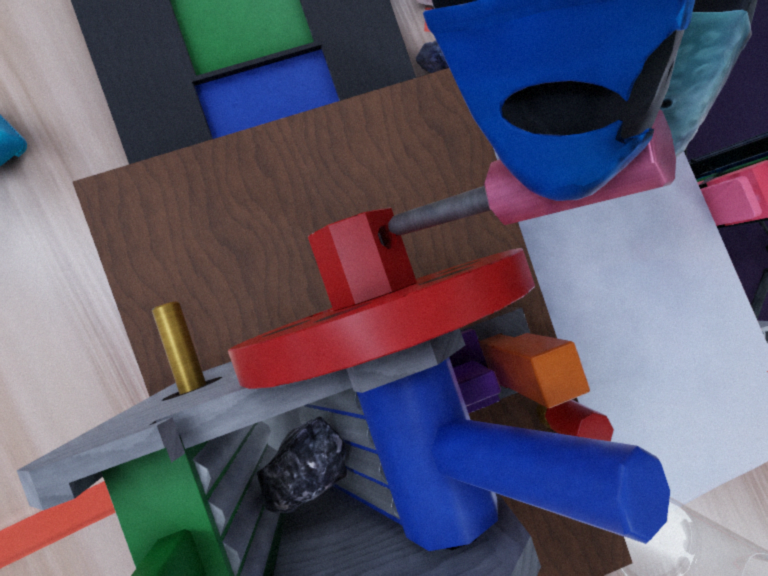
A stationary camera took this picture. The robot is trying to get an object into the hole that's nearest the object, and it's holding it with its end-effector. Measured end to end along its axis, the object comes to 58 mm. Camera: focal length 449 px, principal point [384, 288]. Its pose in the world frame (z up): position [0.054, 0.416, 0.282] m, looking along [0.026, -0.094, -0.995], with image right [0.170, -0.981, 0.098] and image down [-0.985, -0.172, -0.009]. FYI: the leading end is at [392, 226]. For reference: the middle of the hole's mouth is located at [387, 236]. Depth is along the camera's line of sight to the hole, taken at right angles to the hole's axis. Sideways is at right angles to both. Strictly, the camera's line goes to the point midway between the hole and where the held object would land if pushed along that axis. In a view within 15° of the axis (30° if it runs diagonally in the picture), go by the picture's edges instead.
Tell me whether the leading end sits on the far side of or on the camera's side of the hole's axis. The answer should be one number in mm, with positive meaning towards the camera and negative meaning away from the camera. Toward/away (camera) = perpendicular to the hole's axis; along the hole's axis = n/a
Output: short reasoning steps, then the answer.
Leading end at [392, 226], hole at [387, 236]
Gap along the axis ≈ 0.9 mm
Pushed straight in, it lands at [389, 228]
Its miss has a component of 5.6 px away from the camera
Scale that way ≈ 2.9 px/mm
Offset = 5.6 / 2.9 = 1.9 mm
Answer: -1.9
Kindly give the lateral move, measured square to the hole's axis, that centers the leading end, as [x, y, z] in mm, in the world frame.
[-2.4, 0.3, 1.0]
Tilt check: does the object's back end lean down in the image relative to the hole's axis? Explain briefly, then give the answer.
Leading end at [392, 226]
50 mm back along its center line: [608, 161]
If it were straight, that would be at [598, 131]
The difference has a component of 31.5 px down in the image
At about 6.26 px/mm, that's 31.5 / 6.26 = 5.0 mm
Its back end leans asin(5.0 / 50) = 6° that way, so its leading end points up in the image
Answer: Yes
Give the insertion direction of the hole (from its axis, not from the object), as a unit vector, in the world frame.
[-0.29, 0.53, -0.80]
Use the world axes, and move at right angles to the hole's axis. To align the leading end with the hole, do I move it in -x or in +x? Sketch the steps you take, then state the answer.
Move down in the image ≈ 1.7 mm, along [-0.82, -0.57, -0.08]
Move away from the camera ≈ -1.9 mm, along [0.49, -0.63, -0.60]
x: 1.7 × -0.82 + -1.9 × 0.49 = -2.3 mm
Answer: -x
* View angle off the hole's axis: 45°
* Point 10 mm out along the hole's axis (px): [416, 223]
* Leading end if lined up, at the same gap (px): [390, 235]
